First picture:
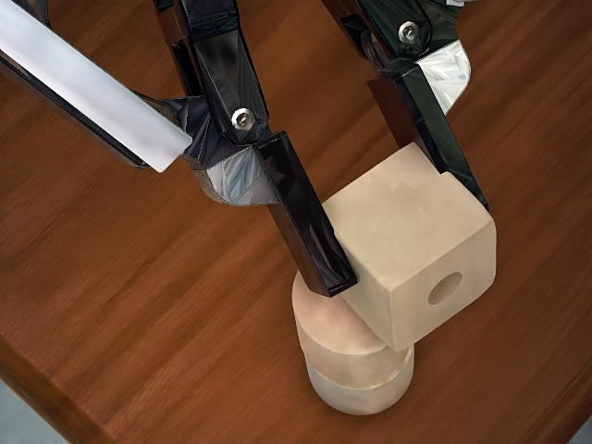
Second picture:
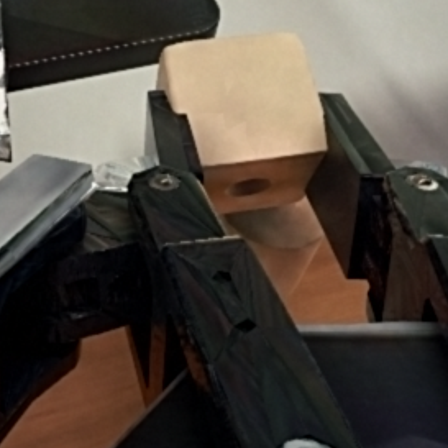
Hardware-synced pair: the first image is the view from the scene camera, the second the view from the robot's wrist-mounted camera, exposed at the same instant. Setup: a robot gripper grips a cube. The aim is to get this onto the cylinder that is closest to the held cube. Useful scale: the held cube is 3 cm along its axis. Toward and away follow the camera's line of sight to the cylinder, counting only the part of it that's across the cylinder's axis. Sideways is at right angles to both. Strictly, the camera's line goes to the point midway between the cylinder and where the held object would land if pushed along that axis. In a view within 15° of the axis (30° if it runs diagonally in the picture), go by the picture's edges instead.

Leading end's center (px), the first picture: (409, 281)
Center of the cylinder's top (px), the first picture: (352, 295)
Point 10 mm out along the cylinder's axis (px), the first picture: (352, 282)
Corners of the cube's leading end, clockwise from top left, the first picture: (322, 277), (421, 208), (496, 285), (396, 358)
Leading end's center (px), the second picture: (225, 154)
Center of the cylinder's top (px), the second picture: (273, 192)
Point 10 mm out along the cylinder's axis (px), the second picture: (283, 167)
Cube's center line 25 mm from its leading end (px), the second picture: (242, 106)
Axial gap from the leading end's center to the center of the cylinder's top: 6.5 mm
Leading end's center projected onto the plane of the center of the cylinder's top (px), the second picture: (220, 170)
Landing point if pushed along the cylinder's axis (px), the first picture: (408, 289)

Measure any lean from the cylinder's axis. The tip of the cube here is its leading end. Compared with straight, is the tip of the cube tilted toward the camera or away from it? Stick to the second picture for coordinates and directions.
The tip is tilted 13° away from the camera.

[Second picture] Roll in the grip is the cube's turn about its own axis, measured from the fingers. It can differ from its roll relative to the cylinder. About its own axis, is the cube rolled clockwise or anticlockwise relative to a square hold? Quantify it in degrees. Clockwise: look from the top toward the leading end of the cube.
Anticlockwise, 7°

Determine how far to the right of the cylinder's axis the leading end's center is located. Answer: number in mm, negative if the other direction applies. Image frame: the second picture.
-13.3

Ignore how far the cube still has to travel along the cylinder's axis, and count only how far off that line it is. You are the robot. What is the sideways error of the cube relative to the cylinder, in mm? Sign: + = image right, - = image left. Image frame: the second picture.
-13.3 mm

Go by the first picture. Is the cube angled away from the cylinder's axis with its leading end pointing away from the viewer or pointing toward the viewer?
Toward
